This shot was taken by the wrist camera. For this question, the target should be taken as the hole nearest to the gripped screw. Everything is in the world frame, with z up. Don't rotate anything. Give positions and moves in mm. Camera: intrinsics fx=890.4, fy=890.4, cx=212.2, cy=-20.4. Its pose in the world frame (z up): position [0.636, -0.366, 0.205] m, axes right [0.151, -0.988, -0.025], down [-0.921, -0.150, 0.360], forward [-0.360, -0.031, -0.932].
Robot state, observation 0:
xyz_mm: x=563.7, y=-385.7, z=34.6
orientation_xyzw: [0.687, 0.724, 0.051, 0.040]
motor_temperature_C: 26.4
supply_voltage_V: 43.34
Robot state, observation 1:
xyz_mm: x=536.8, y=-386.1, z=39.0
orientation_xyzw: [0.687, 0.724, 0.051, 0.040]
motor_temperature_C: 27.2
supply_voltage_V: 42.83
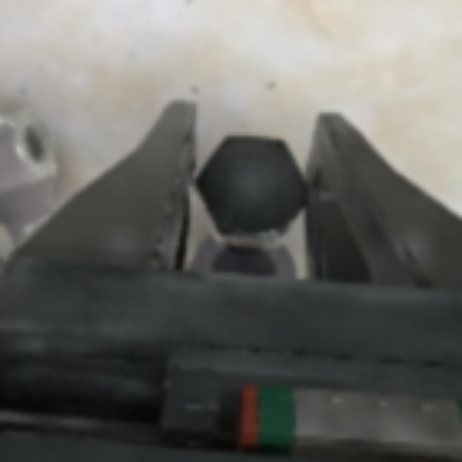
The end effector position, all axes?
x=536.8, y=-386.1, z=39.0
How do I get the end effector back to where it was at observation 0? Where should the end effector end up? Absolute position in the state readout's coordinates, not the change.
x=563.7, y=-385.7, z=34.6
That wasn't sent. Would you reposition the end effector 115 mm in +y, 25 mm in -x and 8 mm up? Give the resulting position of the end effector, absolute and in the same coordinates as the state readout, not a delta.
x=511.8, y=-271.1, z=47.0
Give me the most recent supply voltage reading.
42.83 V
